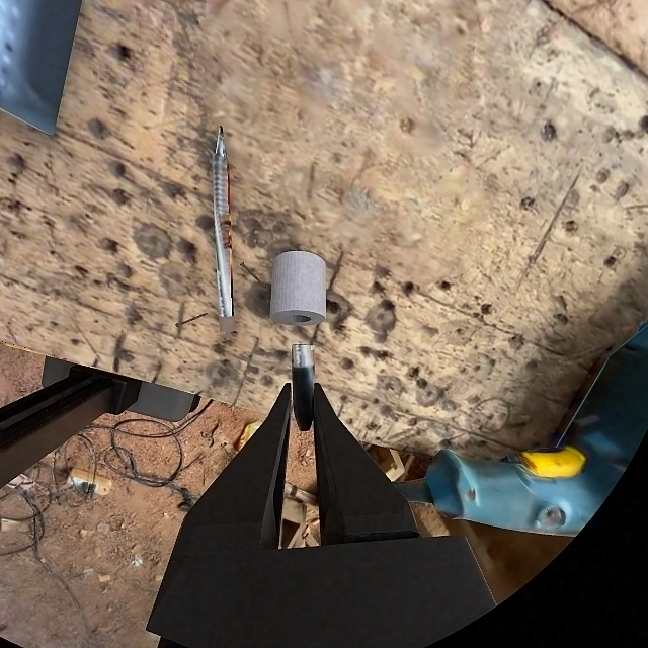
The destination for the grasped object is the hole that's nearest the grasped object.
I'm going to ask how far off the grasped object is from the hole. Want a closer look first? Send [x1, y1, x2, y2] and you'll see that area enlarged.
[200, 270, 370, 440]
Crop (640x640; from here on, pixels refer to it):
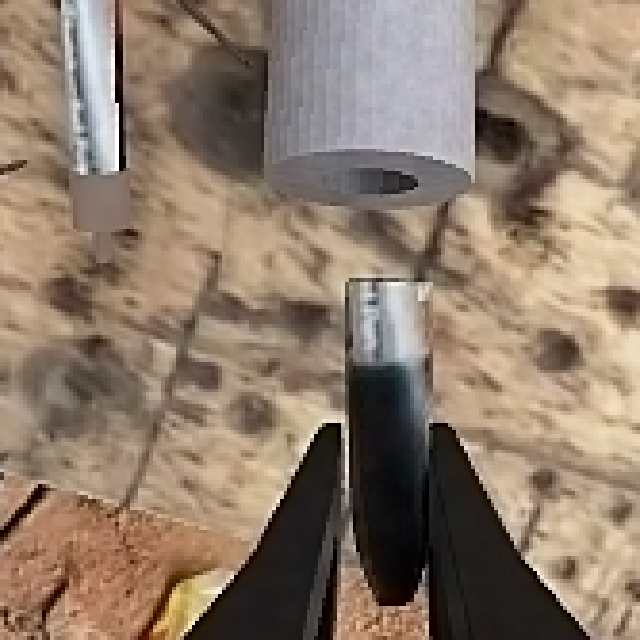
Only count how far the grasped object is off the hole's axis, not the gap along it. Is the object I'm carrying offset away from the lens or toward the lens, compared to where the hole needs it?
It's offset away from the lens.
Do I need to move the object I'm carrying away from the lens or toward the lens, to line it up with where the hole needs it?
I need to move it toward the lens.
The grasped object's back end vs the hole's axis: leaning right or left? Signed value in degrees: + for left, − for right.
-1
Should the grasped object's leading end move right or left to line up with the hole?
Left
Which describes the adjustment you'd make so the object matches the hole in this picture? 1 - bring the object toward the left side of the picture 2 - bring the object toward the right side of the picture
1
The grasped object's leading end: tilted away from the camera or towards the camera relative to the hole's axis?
Towards
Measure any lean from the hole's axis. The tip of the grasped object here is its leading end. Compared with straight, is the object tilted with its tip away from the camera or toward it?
It's tilted with its tip toward the camera.
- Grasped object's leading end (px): (389, 279)
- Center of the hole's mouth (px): (370, 182)
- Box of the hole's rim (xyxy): [321, 168, 417, 195]
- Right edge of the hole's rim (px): (418, 184)
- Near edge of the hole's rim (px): (369, 168)
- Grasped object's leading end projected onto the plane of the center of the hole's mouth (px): (391, 189)
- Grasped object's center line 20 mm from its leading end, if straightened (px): (387, 411)
